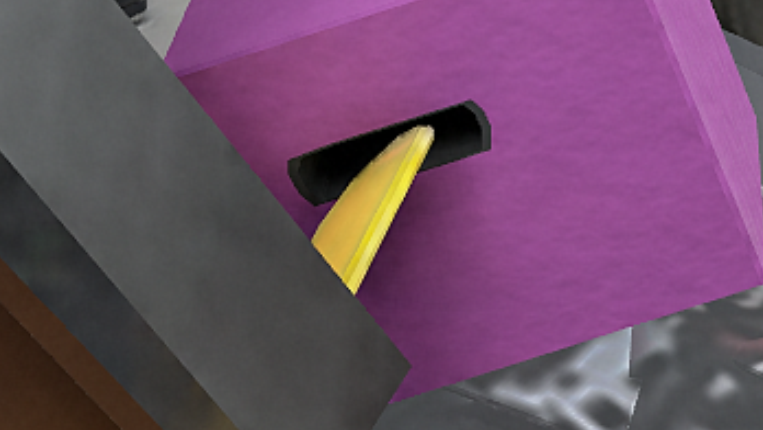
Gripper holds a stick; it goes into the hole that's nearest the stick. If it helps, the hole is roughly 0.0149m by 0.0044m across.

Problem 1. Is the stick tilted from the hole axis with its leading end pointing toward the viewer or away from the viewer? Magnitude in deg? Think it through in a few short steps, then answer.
If it were straight, the stick would be seen about 30° from end-on
It's seen about 37° from end-on
Its back end leans 37 - 30 = 7° away from the viewer, so its leading end points toward the viewer
So: toward, 7 degrees

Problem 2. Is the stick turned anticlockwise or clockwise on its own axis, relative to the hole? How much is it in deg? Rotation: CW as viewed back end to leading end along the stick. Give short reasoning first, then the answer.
Across its leading end, its midline runs from (389, 141) to (402, 152)
Matched to the hole, that would run from (392, 140) to (399, 153)
So it's rolled about 26° anticlockwise
So: anticlockwise, 26 degrees

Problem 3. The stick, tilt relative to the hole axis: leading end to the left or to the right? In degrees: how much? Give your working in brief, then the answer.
Leading end at (396, 147)
10 mm back along its center line: (356, 218)
If it were straight, that would be at (381, 211)
The difference has a component of 23.0 px to the left
At about 13.68 px/mm, that's 23.0 / 13.68 = 1.7 mm
Its back end leans asin(1.7 / 10) = 10° that way, so its leading end points to the right
So: right, 10 degrees
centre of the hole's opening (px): (391, 152)
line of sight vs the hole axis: 30 degrees
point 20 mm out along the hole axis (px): (360, 289)

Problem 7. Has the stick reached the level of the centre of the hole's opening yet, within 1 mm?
yes
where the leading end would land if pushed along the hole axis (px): (396, 147)
